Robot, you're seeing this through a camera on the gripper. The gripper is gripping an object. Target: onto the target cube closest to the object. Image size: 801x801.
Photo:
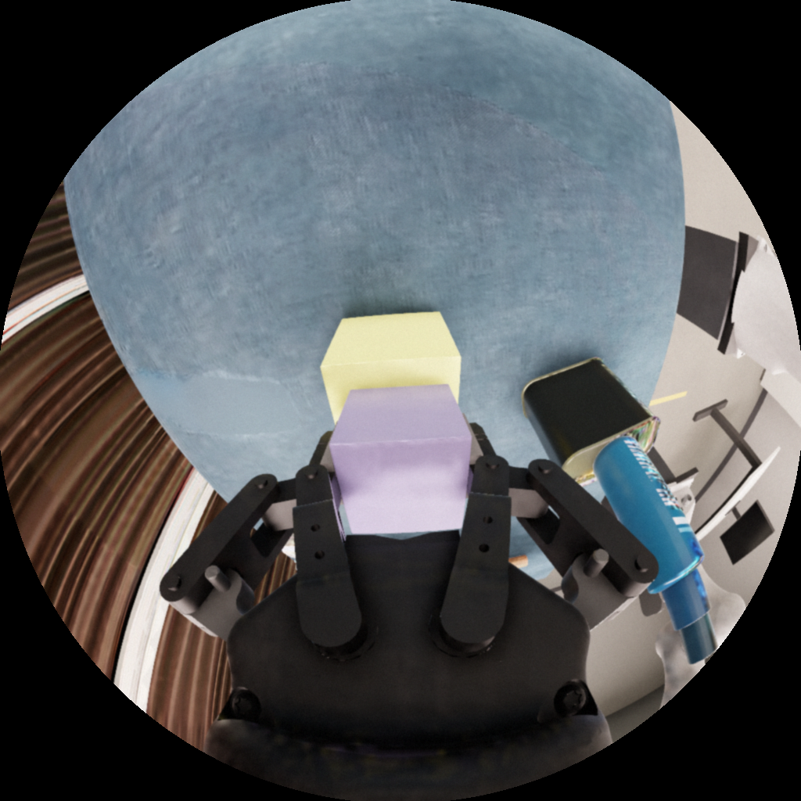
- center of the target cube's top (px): [395, 416]
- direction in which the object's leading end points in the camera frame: [-0.01, -0.42, 0.91]
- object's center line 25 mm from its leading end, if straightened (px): [403, 464]

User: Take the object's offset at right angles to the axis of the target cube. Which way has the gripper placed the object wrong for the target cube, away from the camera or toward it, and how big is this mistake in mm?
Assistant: Away from the camera, 3.0 mm.

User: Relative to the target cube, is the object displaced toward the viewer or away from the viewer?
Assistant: Away from the viewer

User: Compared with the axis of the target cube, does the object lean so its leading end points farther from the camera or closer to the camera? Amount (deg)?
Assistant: 12° farther

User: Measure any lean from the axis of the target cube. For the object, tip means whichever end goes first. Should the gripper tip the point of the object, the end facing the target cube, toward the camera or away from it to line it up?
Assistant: Toward the camera
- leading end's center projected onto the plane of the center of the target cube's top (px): [401, 420]
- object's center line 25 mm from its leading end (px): [402, 456]
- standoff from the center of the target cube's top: 7.3 mm
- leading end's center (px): [402, 429]
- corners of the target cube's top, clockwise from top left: [319, 366], [462, 356], [453, 454], [345, 461]
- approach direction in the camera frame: [-0.03, -0.60, 0.80]

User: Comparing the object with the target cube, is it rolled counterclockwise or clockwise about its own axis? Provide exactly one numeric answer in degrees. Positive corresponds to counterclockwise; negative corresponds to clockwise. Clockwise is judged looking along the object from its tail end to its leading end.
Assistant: 0

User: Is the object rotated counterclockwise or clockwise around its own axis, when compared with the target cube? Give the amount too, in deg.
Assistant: 0°

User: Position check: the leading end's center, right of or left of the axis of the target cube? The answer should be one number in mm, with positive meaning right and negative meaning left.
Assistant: 3.6

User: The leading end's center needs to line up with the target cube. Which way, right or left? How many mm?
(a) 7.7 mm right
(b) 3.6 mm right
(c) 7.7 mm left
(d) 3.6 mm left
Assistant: d
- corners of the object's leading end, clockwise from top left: [349, 389], [448, 383], [446, 462], [362, 467]
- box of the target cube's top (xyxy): [319, 356, 462, 461]
